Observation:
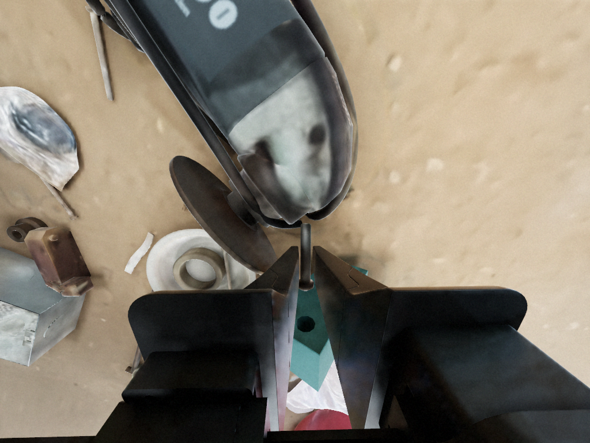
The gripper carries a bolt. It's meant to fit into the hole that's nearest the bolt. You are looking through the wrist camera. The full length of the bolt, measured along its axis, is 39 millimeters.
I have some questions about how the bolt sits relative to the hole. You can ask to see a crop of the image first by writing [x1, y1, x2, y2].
[220, 210, 400, 390]
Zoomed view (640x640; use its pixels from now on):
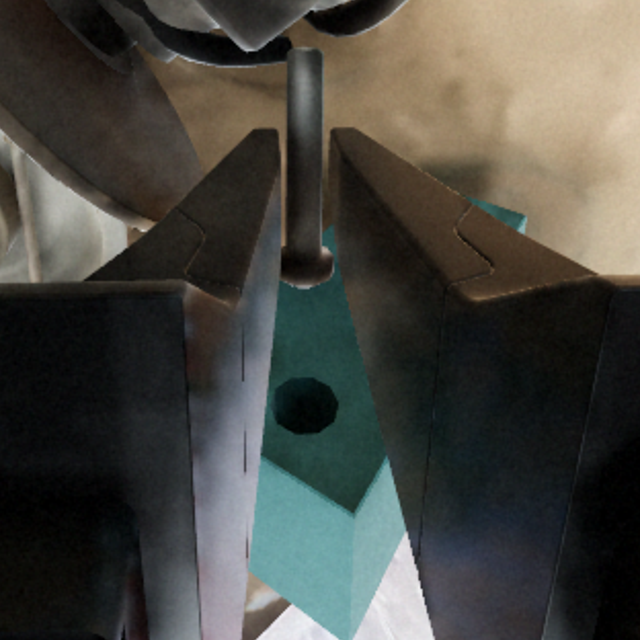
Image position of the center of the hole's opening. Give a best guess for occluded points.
(304, 404)
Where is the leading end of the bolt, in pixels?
(303, 279)
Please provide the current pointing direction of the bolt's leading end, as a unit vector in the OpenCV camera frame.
[0.00, 0.99, 0.14]
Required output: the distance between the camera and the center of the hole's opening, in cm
14.5 cm
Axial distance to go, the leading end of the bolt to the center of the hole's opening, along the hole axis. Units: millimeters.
32 mm
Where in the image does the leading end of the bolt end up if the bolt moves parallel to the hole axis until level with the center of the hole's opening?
(302, 422)
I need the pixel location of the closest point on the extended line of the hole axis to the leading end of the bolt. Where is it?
(305, 264)
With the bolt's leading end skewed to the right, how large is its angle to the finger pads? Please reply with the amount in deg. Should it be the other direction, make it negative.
-0.6
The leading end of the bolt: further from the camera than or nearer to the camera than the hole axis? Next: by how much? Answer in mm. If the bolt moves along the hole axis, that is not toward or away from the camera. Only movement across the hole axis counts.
nearer, 4 mm
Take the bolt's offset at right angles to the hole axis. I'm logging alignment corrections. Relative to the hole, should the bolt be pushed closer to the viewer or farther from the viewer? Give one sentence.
It should be pushed farther from the viewer.
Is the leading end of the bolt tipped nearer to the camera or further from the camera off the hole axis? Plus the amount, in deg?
nearer, 12.2°
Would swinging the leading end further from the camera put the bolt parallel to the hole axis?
yes
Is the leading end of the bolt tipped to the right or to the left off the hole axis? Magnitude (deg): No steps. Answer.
left, 0.2°
